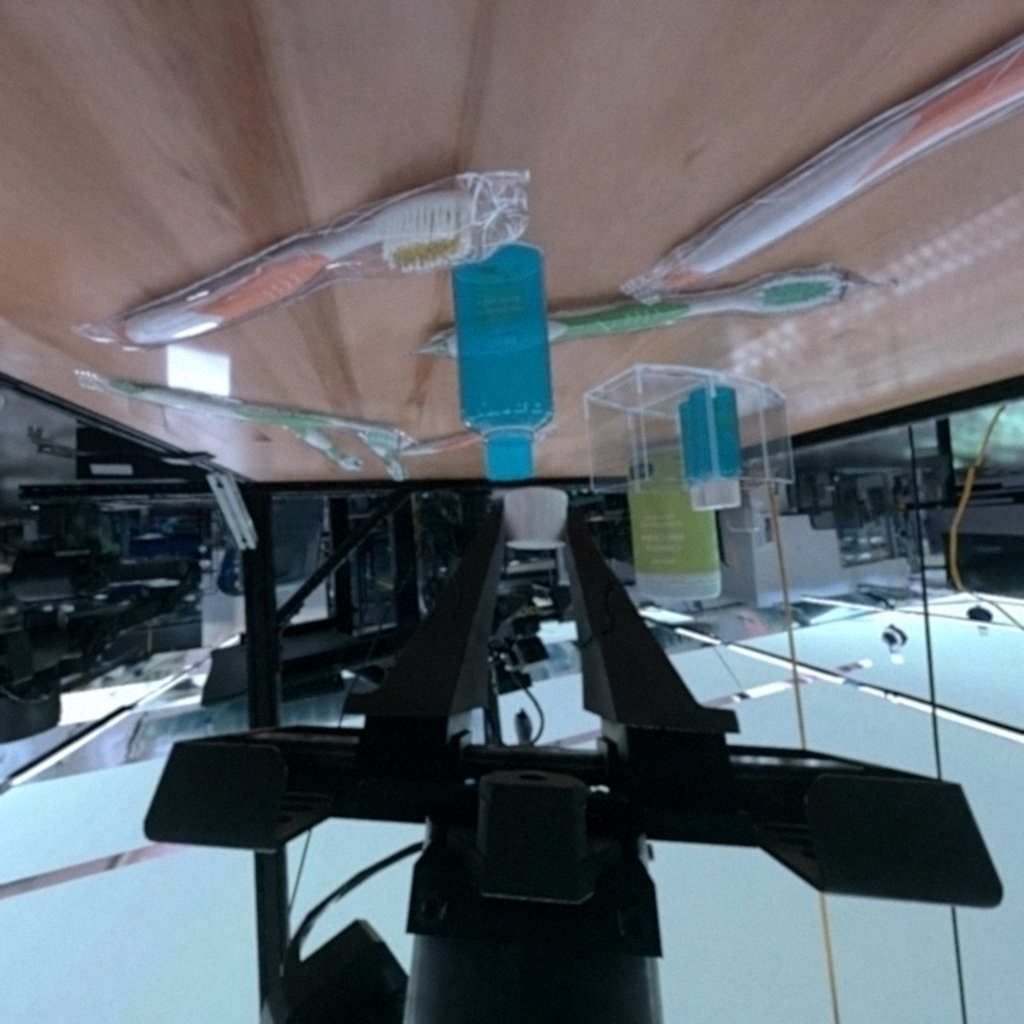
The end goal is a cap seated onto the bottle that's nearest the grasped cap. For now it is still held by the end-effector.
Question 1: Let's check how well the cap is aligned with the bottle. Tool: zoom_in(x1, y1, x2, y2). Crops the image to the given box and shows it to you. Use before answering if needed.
zoom_in(470, 410, 630, 570)
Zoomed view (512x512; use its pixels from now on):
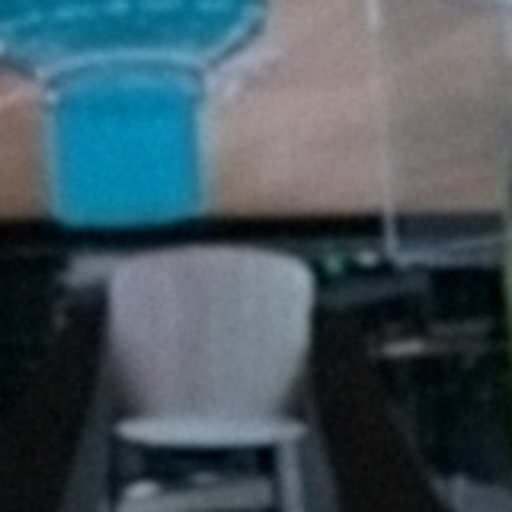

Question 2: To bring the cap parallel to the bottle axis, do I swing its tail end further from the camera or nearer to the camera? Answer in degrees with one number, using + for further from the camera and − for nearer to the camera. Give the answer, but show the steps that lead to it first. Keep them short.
If it were straight, the cap would be seen about 85° from end-on
It's seen about 75° from end-on
Its tail end leans 85 - 75 = 10° nearer to the camera, so its leading end points further from the camera
Final answer: 10

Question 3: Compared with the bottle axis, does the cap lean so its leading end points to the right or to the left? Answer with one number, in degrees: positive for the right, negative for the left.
4
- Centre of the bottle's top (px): [131, 212]
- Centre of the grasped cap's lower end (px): [209, 276]
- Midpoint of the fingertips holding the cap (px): [210, 312]
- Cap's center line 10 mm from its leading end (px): [210, 360]
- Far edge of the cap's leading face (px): [207, 299]
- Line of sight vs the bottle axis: 81 degrees
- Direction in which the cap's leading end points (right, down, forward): [0.01, -0.98, 0.22]
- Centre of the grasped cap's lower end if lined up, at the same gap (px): [135, 283]
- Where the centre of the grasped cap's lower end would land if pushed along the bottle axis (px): [205, 204]
